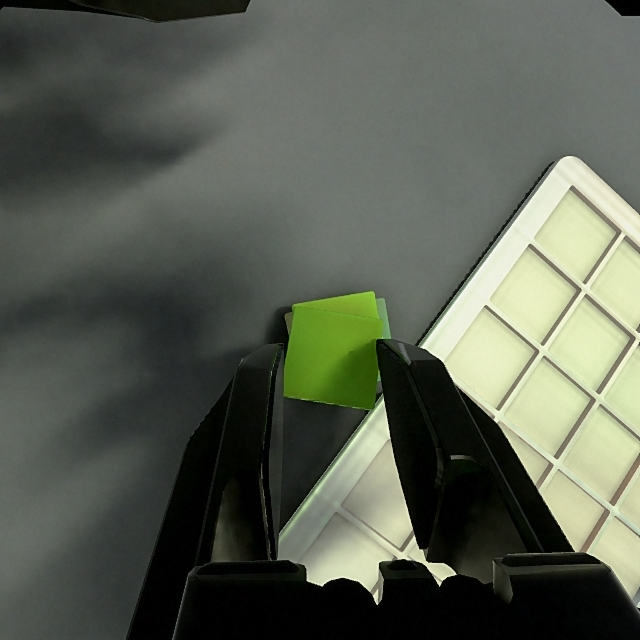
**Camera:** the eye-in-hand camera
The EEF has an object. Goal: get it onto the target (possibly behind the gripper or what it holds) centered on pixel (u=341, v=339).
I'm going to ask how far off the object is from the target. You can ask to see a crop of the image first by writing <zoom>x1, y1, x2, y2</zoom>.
<zoom>160, 250, 420, 510</zoom>
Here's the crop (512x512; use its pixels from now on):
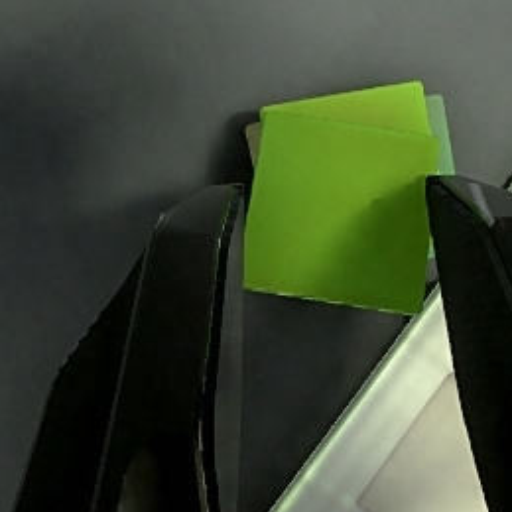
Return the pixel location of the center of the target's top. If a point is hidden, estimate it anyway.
[357, 175]
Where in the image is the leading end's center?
[339, 212]
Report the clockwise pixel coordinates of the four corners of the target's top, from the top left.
[259, 106], [421, 78], [452, 242], [289, 276]
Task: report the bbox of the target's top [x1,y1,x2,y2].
[259, 78, 452, 276]
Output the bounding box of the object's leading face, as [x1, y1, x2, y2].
[235, 116, 436, 317]
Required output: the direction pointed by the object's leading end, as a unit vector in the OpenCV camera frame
[-0.04, 0.32, 0.95]
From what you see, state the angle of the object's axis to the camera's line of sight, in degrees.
14
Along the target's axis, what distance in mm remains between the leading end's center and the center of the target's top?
Hard to tell from nearly end-on: probably 0 to 9 mm. A look from the side would settle it.
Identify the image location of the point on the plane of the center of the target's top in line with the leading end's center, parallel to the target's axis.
[331, 210]
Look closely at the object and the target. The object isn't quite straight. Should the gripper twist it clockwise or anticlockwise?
anticlockwise
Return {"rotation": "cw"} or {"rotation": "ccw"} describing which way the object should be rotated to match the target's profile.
{"rotation": "ccw"}
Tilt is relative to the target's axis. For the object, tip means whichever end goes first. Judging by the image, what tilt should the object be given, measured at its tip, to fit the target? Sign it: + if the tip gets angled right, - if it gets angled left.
-6°
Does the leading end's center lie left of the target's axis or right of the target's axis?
Left
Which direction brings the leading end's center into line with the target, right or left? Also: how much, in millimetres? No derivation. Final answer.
4.1 mm right
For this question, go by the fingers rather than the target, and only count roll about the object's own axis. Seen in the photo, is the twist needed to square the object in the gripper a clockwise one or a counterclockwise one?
It's a counterclockwise twist.
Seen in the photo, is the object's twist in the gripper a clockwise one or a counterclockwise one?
It's a clockwise twist.
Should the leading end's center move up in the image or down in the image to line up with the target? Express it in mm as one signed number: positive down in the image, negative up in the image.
-5.5
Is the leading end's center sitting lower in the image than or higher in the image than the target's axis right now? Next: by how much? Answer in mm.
5.5 mm lower
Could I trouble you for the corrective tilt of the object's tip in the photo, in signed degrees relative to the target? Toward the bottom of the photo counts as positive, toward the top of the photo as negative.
-16°
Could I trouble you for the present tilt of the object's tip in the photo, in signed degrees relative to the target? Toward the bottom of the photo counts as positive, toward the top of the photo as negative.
+16°
